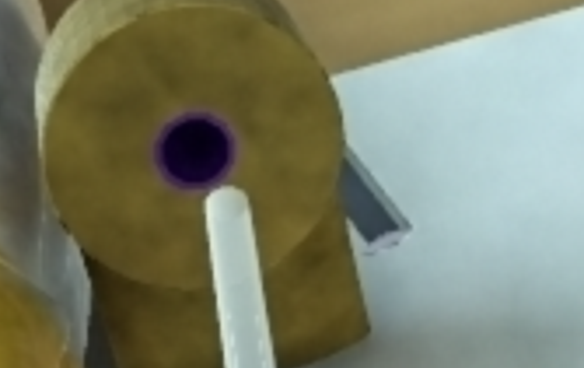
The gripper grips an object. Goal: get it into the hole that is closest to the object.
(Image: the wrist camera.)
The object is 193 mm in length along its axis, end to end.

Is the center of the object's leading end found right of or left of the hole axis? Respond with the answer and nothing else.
Right
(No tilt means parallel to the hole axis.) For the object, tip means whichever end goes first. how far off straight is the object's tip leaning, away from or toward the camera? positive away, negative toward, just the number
-17°
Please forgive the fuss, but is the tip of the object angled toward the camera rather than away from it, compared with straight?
Yes
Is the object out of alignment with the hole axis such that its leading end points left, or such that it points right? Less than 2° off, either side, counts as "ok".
Right
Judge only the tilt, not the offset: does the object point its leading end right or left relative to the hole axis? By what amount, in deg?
Right, 7°
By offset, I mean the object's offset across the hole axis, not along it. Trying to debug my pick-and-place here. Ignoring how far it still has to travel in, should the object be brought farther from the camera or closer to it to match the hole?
Closer
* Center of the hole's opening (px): (195, 151)
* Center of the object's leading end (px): (226, 203)
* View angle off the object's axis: 40°
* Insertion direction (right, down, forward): [-0.18, -0.31, 0.93]
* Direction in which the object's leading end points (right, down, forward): [-0.13, -0.59, 0.79]
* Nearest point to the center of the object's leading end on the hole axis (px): (204, 179)
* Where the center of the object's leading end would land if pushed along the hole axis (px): (216, 175)
